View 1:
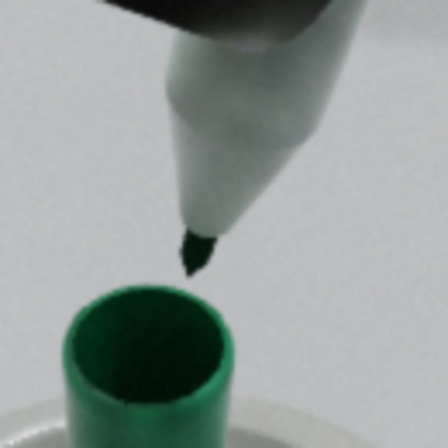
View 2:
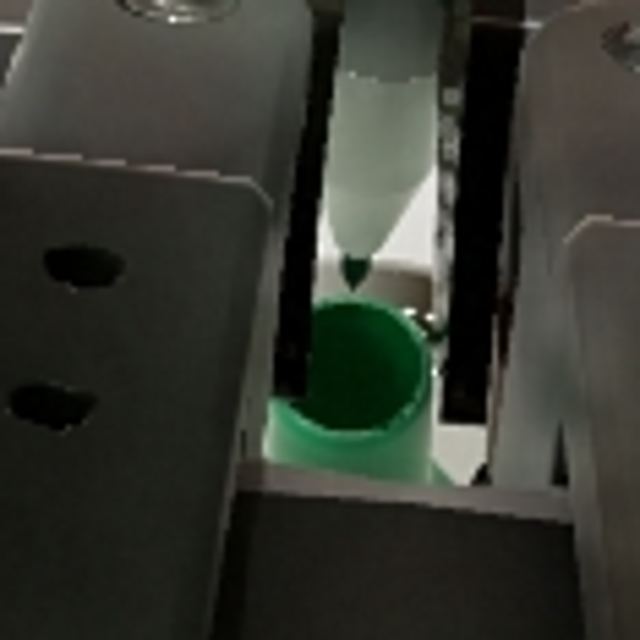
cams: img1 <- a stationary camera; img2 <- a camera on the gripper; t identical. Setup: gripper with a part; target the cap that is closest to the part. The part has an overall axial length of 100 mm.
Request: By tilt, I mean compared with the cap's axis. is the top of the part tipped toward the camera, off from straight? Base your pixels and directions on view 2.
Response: no
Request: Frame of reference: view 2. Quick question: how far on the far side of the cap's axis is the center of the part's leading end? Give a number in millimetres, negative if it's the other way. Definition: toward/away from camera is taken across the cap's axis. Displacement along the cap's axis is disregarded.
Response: 2
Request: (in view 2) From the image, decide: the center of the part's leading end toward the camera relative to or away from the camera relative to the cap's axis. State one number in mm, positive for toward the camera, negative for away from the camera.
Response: -2
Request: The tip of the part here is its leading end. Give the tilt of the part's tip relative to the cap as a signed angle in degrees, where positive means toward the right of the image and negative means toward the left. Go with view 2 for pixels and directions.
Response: -4.8°
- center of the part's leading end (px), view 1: x=188, y=278
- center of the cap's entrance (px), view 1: x=148, y=345
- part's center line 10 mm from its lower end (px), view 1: x=227, y=150
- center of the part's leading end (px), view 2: x=352, y=292
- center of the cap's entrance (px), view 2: x=348, y=366
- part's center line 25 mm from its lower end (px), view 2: x=386, y=15
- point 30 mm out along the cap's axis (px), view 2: x=346, y=105
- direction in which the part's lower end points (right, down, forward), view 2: [-0.07, 0.67, 0.74]
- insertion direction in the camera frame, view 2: [0.01, 0.55, 0.84]
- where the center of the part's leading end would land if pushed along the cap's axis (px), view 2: x=352, y=335
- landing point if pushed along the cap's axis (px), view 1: x=184, y=340
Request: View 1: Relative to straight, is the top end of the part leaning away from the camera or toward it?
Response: It leans 2.1 degrees toward the camera.
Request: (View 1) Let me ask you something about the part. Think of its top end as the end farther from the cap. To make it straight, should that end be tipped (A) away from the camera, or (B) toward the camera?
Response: A
